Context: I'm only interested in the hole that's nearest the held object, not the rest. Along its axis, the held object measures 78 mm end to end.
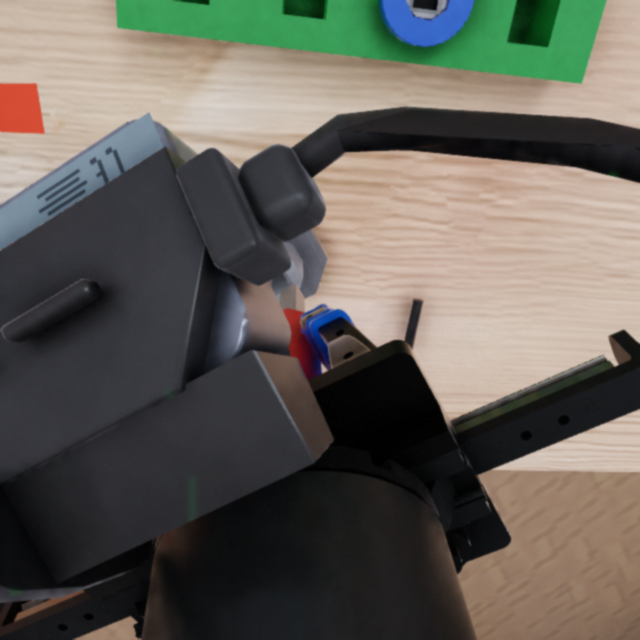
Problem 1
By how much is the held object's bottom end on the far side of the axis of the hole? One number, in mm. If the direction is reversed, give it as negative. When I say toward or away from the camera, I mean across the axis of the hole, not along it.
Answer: -3.4
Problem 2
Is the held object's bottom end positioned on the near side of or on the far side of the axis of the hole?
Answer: near side
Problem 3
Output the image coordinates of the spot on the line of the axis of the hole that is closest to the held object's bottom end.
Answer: (272, 298)
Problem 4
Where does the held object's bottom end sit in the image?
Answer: (292, 292)
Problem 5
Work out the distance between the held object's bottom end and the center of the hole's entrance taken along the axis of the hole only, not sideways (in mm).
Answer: 18.7
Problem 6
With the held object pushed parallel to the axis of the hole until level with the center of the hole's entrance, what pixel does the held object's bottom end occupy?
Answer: (293, 275)
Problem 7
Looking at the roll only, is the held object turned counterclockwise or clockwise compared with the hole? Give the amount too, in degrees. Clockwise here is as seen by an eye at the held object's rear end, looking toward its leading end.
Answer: 0.7° counterclockwise
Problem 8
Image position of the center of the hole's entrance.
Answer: (274, 281)
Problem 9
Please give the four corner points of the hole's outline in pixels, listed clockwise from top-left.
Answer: (256, 276), (279, 264), (292, 285), (269, 297)
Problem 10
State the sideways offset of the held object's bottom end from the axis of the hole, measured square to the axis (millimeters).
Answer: 8.8
